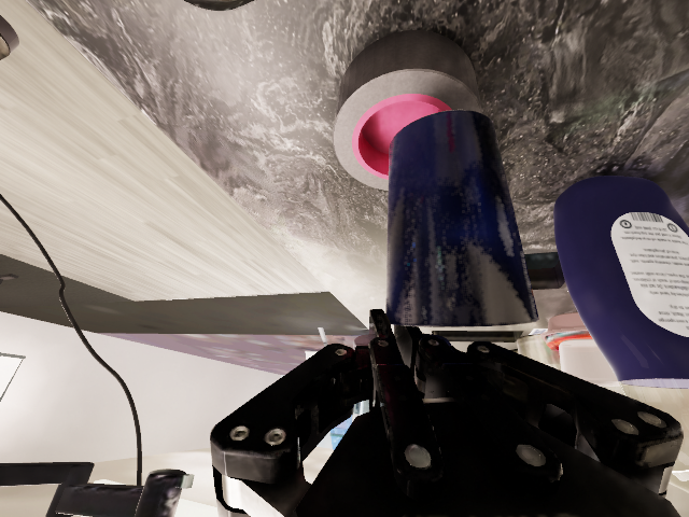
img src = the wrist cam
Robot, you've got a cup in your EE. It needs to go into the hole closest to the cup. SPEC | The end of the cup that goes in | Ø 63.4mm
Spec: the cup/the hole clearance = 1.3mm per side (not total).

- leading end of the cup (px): (438, 140)
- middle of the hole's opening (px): (404, 144)
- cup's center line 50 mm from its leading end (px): (446, 220)
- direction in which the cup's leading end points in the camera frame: [-0.04, -0.99, 0.15]
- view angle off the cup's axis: 61.3°
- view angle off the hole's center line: 41.7°
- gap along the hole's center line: 22 mm
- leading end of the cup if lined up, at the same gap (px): (404, 167)
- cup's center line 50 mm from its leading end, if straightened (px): (445, 207)
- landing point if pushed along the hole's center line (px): (436, 116)
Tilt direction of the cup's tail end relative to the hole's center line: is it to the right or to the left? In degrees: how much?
right, 1.6°
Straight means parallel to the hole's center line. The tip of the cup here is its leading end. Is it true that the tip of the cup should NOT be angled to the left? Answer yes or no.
yes
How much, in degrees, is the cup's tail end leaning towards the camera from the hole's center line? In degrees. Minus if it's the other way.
-19.2
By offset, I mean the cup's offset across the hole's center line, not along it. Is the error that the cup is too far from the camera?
No
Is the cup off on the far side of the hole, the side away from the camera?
No
